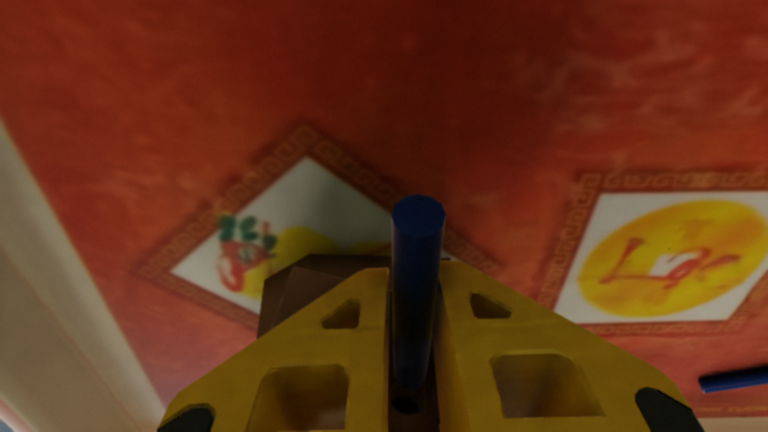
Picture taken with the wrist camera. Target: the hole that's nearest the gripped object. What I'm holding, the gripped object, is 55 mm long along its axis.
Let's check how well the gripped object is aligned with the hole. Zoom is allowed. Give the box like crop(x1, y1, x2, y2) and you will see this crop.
crop(340, 272, 500, 432)
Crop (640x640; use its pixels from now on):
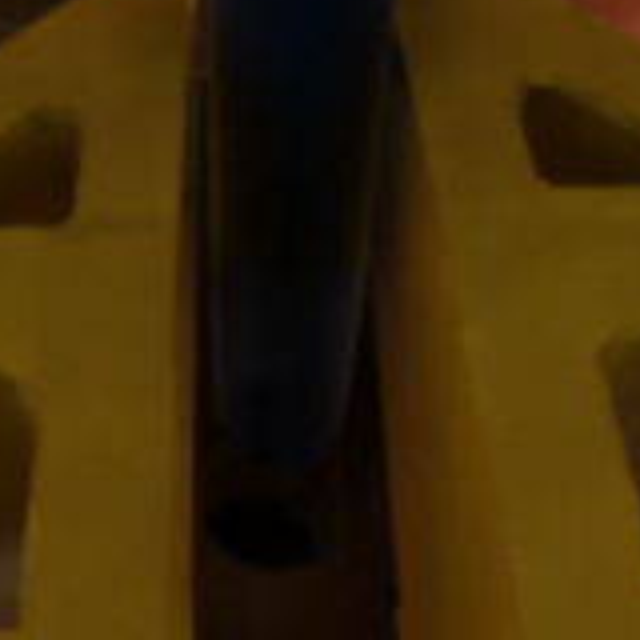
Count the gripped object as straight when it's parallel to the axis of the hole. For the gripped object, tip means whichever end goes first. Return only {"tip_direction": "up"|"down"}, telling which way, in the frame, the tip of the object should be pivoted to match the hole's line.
{"tip_direction": "up"}
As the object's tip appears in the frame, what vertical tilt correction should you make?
Tip tilted up
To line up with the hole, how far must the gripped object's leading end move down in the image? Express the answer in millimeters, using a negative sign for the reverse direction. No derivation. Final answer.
3.6
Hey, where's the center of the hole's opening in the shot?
(273, 490)
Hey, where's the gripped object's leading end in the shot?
(281, 408)
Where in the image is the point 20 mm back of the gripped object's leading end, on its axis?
(289, 238)
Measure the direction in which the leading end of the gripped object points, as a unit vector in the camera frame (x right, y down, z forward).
[0.02, 0.59, 0.80]
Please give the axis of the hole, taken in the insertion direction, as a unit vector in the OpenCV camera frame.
[-0.03, 0.50, 0.87]
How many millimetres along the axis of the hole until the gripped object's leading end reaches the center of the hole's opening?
Unclear from nearly end-on: about 0 to 13 mm. A side view would help.
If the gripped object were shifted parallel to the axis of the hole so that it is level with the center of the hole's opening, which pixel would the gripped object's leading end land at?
(278, 419)
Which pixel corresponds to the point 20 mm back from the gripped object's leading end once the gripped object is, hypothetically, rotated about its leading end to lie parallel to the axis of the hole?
(313, 289)
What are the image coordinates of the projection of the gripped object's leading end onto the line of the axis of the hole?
(276, 479)
